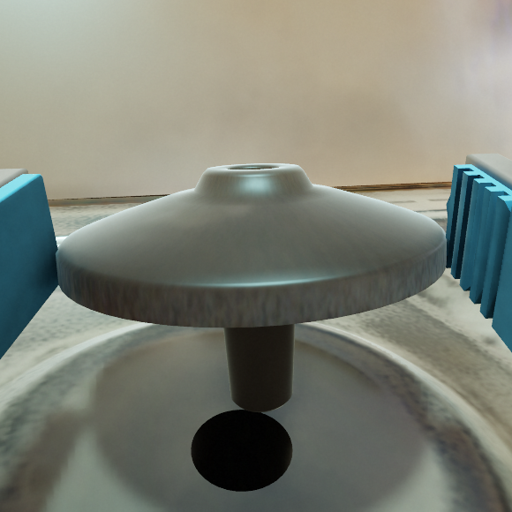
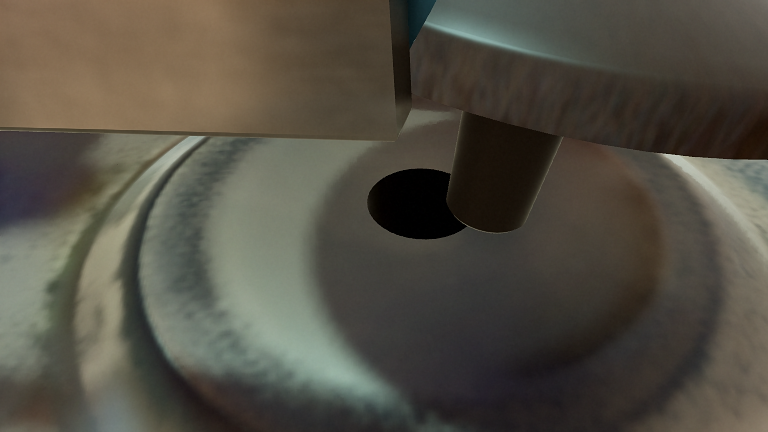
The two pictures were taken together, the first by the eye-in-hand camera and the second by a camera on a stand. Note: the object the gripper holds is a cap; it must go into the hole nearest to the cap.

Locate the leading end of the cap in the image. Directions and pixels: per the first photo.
(261, 395)
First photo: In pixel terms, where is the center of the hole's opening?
(242, 446)
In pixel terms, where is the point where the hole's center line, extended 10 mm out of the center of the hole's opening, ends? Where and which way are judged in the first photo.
(245, 406)
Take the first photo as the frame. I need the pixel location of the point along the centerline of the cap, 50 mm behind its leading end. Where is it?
(253, 184)
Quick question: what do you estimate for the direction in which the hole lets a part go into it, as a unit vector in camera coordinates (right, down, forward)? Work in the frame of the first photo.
[-0.09, 0.96, 0.26]
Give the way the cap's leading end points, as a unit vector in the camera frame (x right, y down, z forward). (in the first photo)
[0.03, 0.99, 0.15]
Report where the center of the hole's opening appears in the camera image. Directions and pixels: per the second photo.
(422, 201)
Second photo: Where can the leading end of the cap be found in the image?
(485, 210)
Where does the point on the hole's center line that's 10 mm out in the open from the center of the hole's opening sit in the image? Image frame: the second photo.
(423, 158)
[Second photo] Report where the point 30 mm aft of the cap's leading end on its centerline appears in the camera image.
(534, 46)
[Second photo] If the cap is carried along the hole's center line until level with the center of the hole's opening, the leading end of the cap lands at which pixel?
(483, 223)
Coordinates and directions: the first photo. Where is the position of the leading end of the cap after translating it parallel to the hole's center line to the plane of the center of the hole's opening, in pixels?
(260, 406)
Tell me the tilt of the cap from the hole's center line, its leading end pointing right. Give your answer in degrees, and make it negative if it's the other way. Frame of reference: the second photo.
-8
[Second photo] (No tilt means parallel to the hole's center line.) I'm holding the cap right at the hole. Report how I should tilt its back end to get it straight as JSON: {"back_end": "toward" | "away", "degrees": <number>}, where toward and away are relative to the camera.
{"back_end": "toward", "degrees": 6}
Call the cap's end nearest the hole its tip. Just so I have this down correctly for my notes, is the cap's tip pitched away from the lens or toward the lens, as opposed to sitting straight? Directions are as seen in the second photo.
Toward
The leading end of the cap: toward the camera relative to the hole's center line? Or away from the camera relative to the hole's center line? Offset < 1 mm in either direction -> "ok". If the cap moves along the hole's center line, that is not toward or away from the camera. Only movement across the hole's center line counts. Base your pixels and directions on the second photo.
toward
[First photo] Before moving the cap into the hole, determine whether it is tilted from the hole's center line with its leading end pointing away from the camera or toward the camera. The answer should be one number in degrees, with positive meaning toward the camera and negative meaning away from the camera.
7
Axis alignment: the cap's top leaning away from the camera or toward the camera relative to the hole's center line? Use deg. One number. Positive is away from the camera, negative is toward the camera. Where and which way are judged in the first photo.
7
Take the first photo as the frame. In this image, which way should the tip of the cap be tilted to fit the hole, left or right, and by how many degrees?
Left, 7 degrees
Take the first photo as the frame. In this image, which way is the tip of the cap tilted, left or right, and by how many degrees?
Right, 7 degrees
